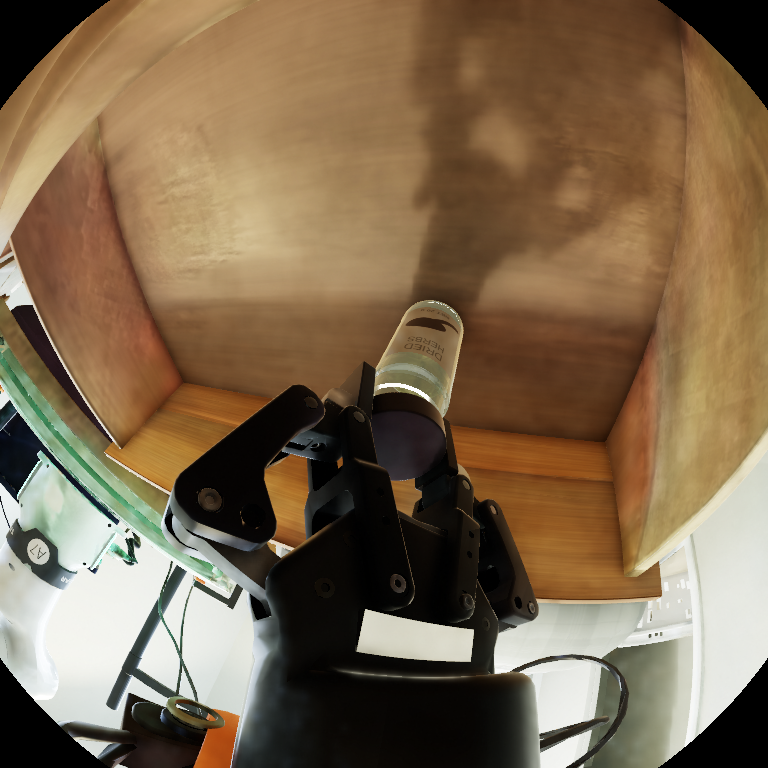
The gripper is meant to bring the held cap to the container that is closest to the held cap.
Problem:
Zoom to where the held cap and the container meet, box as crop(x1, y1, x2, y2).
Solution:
crop(320, 340, 460, 480)
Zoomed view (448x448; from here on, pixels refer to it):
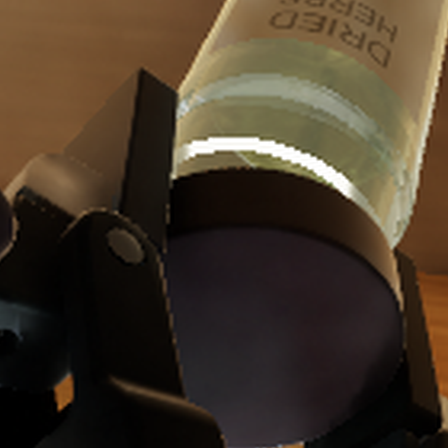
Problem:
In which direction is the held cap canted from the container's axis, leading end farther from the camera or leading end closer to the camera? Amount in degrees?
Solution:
9° farther
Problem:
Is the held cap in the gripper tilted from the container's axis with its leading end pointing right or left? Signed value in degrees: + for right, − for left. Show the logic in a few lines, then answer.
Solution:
Leading end at (242, 290)
10 mm back along its center line: (242, 340)
If it were straight, that would be at (223, 343)
The difference has a component of 17.3 px right
At about 7.37 px/mm, that's 17.3 / 7.37 = 2.3 mm
Its back end leans asin(2.3 / 10) = 13° that way, so its leading end points left
Answer: -13
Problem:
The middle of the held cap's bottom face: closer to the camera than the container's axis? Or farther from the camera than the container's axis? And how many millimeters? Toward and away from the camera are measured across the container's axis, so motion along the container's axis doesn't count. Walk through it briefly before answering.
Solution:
Leading end at (242, 290), container at (259, 241)
Gap along the axis ≈ 8.7 mm
Pushed straight on, it lands at (258, 248)
Its miss has a component of 7.0 px farther from the camera
Scale that way ≈ 4.59 px/mm
Offset = 7.0 / 4.59 = 1.5 mm
Answer: 1.5 mm farther
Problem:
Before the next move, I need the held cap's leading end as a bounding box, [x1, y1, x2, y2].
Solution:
[88, 165, 397, 393]
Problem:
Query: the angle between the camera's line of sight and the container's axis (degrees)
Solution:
47
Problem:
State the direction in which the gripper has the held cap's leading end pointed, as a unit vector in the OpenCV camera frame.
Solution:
[0.03, -0.57, 0.82]
